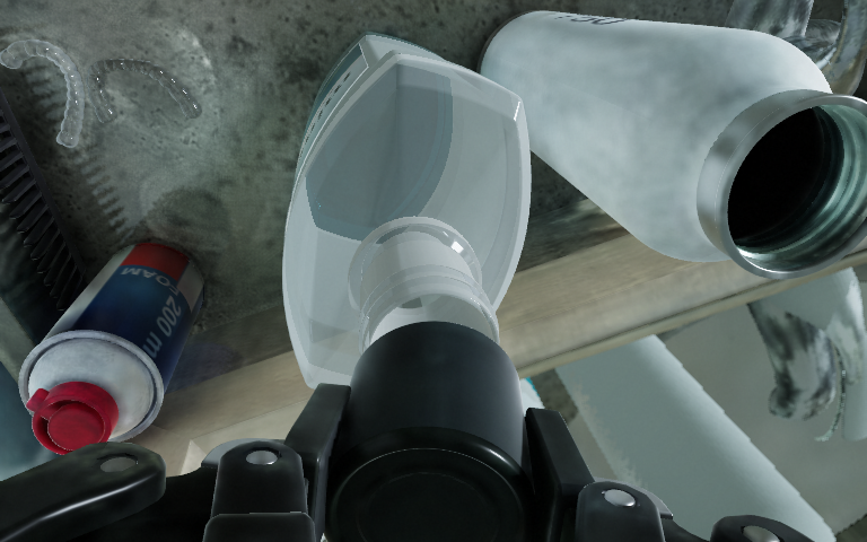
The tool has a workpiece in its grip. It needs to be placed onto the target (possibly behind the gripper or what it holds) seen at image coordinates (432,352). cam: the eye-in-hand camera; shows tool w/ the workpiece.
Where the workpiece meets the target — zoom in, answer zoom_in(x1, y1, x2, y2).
zoom_in(230, 102, 670, 542)
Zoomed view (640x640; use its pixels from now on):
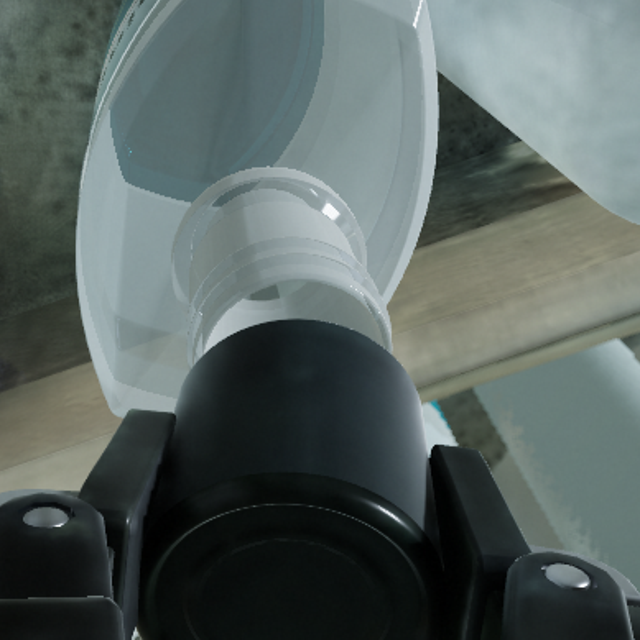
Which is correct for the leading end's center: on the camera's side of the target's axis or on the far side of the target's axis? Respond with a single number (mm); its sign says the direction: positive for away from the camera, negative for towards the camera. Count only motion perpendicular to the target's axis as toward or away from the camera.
+7.5
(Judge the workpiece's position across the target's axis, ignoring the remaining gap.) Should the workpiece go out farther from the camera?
No
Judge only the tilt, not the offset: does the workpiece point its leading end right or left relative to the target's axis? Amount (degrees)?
10.3 deg right
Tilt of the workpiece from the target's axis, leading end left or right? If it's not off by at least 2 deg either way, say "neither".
right
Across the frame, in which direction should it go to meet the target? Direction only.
right
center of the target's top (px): (294, 364)
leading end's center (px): (298, 424)
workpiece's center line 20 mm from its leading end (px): (293, 503)
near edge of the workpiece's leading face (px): (271, 317)
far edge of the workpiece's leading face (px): (323, 519)
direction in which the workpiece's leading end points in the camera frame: [0.04, -0.41, 0.91]
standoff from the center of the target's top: 6.4 mm
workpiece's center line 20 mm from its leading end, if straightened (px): (318, 502)
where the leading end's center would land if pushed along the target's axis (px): (293, 402)
